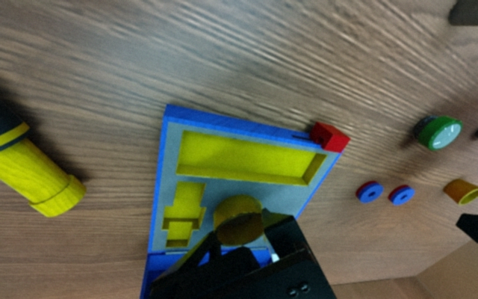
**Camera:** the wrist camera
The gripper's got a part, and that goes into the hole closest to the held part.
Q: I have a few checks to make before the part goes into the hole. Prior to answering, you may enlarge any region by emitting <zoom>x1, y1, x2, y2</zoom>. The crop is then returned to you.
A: <zoom>170, 150, 270, 250</zoom>
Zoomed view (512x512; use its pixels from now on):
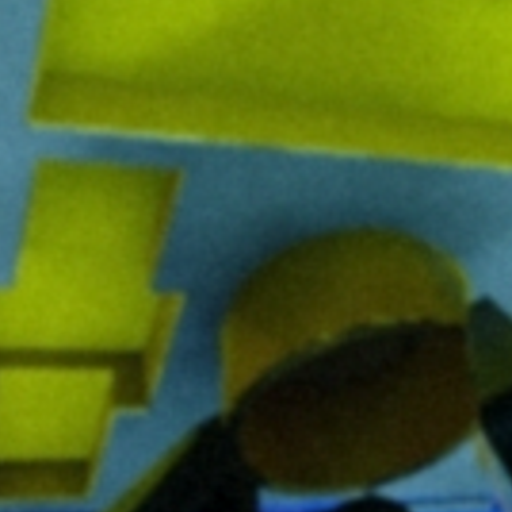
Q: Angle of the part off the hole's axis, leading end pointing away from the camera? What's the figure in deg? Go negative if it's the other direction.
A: -1
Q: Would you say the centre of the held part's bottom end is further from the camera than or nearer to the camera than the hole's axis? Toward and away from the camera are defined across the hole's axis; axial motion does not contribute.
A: nearer
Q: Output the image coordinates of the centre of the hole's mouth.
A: [349, 327]
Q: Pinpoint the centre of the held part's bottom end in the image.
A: [339, 306]
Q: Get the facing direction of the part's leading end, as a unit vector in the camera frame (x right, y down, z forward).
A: [-0.22, -0.56, 0.80]
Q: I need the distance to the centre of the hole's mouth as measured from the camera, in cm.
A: 23.1 cm
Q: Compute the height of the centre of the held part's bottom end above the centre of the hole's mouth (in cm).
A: 0.31 cm
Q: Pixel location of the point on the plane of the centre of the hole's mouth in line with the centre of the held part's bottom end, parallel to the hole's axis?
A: [336, 294]
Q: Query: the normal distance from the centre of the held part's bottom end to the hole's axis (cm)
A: 1.26 cm
